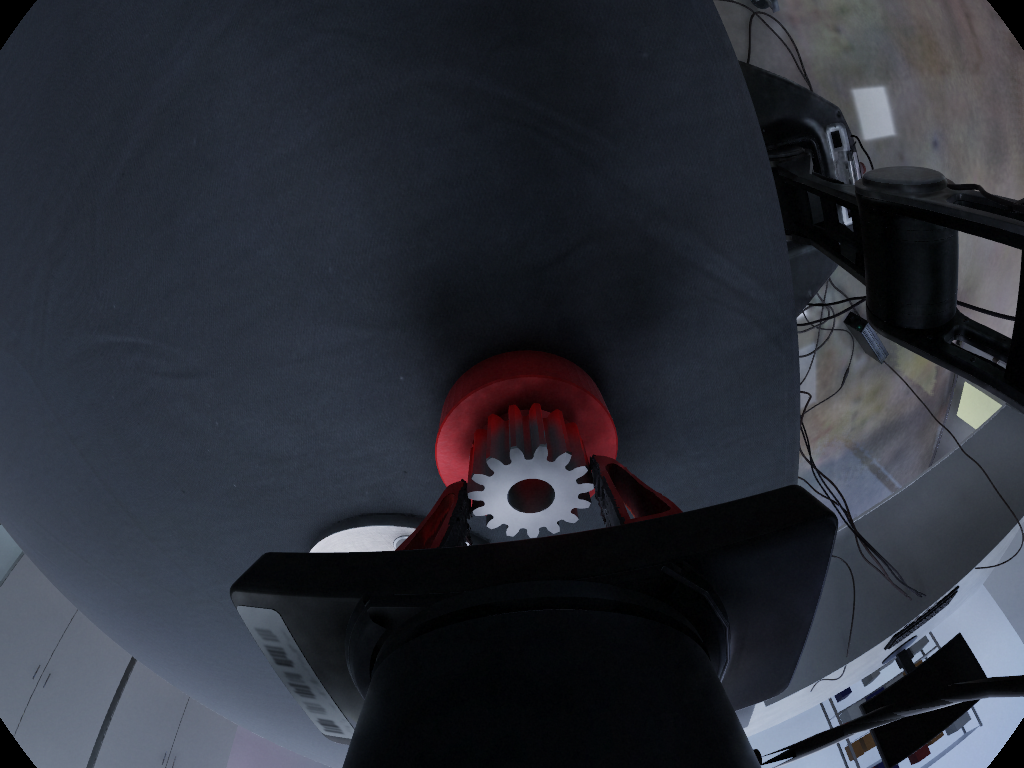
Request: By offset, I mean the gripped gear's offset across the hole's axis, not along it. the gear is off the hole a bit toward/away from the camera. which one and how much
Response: toward, 6.0 mm

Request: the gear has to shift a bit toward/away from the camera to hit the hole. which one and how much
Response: away, 6.0 mm
